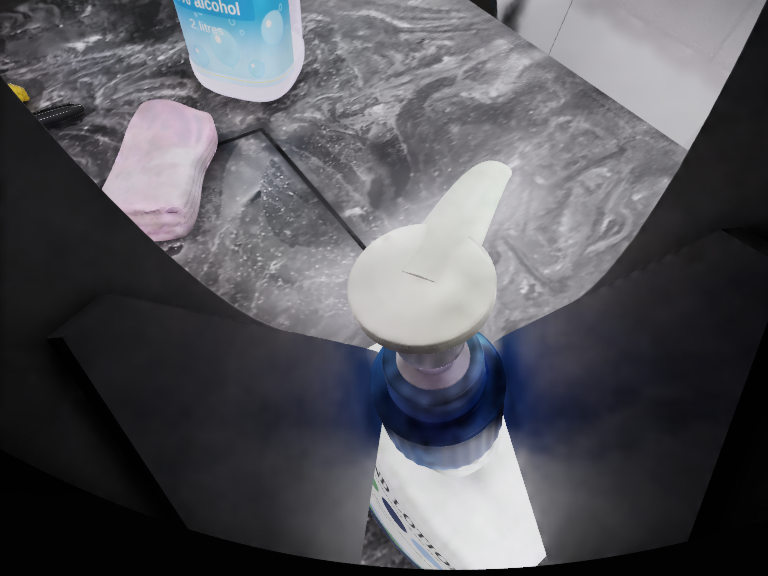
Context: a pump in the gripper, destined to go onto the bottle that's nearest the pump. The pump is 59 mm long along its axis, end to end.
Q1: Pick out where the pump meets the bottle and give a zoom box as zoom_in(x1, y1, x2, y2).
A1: zoom_in(220, 176, 620, 576)
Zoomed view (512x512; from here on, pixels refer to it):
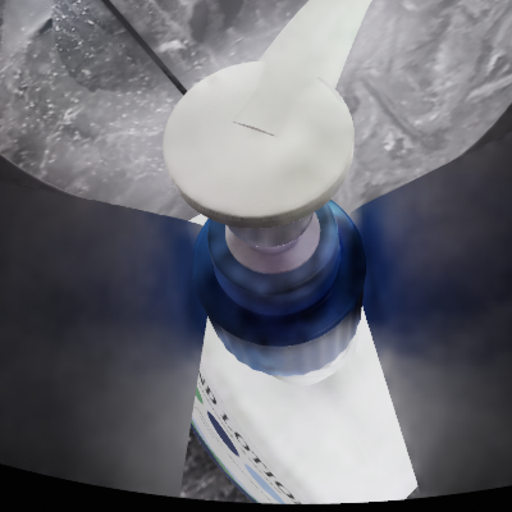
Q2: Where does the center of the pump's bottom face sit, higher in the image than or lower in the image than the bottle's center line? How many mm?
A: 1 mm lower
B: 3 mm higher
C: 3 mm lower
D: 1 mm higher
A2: C
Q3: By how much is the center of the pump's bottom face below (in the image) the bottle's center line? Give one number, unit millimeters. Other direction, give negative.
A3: 3
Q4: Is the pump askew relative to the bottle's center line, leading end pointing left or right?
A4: Right
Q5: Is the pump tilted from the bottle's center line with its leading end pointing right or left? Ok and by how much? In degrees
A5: 15 deg right
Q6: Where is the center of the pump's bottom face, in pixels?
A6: (284, 299)
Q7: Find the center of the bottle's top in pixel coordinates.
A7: (307, 320)
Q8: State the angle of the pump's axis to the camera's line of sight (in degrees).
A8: 20
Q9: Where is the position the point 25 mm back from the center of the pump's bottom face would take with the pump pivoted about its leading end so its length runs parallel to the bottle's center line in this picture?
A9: (316, 255)
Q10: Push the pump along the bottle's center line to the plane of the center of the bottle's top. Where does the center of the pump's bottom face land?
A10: (260, 332)
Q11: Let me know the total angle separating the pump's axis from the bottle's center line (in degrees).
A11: 16
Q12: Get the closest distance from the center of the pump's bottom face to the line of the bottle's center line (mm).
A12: 13
